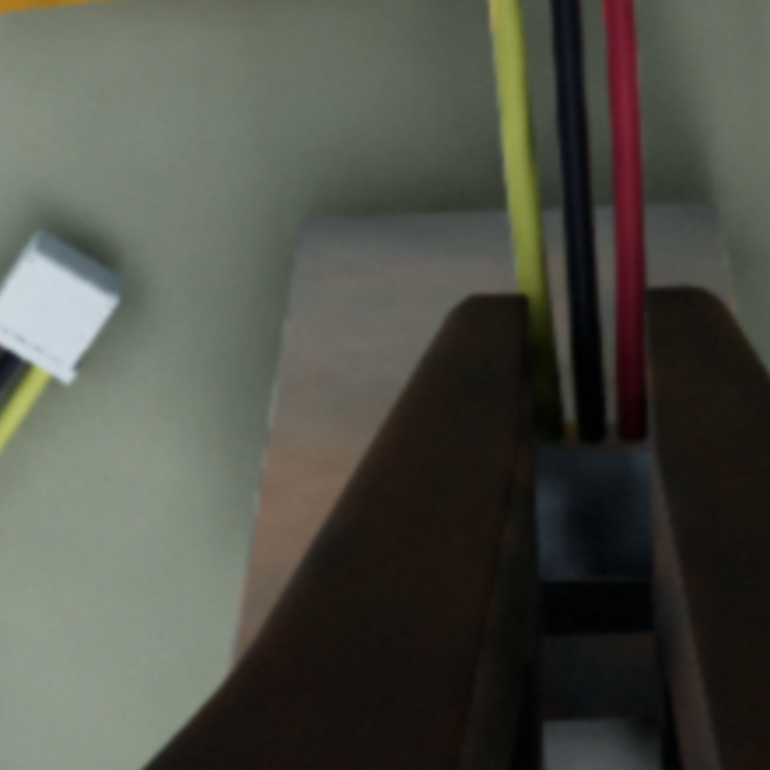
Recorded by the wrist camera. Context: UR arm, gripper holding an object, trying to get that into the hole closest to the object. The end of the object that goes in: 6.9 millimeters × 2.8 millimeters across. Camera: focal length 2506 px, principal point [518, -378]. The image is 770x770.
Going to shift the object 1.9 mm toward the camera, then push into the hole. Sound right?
Not yet. That move goes the wrong way. Swing the object's rear end 3° toward the camera, pivoting on its leading end. Turn it 4° counterclockwise, as seen from its rear end. Shift the object 1.9 mm away from the camera. Then guide it straight in.

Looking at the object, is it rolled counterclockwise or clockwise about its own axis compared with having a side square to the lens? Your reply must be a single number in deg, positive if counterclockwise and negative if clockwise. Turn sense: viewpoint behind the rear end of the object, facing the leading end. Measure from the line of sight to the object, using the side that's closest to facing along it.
-3

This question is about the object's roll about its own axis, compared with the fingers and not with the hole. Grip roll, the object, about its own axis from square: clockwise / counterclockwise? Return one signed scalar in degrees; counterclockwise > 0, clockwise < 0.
-2
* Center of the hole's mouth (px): [600, 601]
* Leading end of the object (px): [596, 566]
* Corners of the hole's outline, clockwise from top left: [505, 573], [691, 566], [699, 630], [505, 637]
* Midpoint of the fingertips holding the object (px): [591, 395]
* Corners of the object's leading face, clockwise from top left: [529, 548], [665, 548], [665, 584], [525, 584]
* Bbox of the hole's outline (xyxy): [505, 566, 699, 637]
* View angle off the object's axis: 57°
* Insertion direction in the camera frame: [0.04, 0.97, 0.25]
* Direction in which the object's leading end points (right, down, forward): [0.04, 0.98, 0.20]
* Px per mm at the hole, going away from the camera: 13.8
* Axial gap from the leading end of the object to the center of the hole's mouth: 3.2 mm
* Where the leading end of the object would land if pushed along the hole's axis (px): [598, 628]
